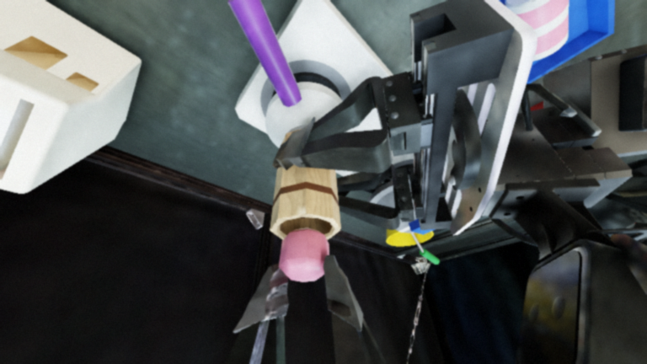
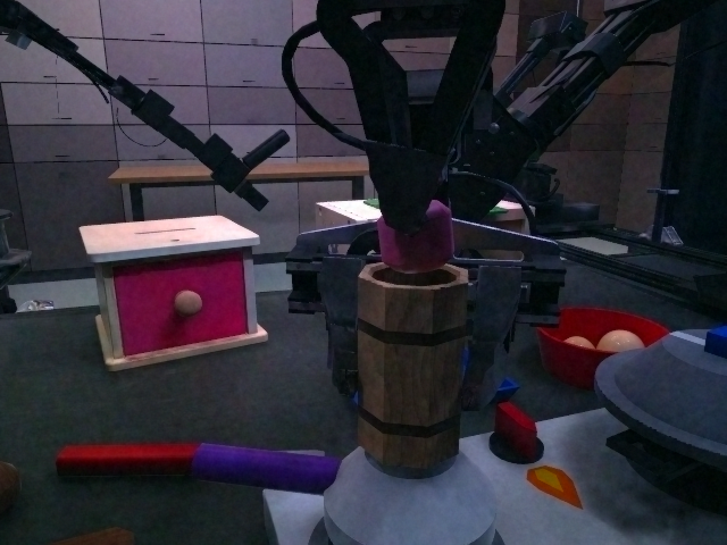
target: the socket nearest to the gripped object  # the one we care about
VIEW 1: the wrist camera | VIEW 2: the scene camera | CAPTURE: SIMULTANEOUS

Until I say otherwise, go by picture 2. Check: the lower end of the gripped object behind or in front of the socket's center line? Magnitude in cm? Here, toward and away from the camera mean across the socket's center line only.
in front, 0.1 cm
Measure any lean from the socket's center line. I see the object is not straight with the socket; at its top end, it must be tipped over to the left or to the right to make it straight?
It must be tipped to the right.
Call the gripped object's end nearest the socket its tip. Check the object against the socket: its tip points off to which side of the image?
Right
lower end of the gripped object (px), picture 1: (306, 235)
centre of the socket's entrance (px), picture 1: (305, 230)
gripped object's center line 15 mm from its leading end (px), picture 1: (304, 258)
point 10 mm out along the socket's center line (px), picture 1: (305, 245)
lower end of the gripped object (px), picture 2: (419, 267)
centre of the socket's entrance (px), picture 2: (414, 273)
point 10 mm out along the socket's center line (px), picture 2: (415, 248)
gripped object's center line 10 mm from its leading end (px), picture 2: (417, 242)
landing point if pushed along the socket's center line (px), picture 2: (419, 273)
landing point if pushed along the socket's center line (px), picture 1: (306, 231)
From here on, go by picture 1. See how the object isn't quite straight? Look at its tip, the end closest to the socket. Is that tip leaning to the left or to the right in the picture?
Right
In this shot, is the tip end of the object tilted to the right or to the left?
It's tilted to the right.
